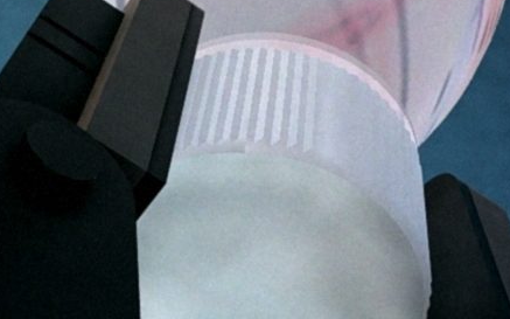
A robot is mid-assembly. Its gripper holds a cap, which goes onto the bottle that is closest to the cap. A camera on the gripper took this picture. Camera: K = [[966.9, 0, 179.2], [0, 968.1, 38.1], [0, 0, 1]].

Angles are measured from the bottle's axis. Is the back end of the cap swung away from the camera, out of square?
No
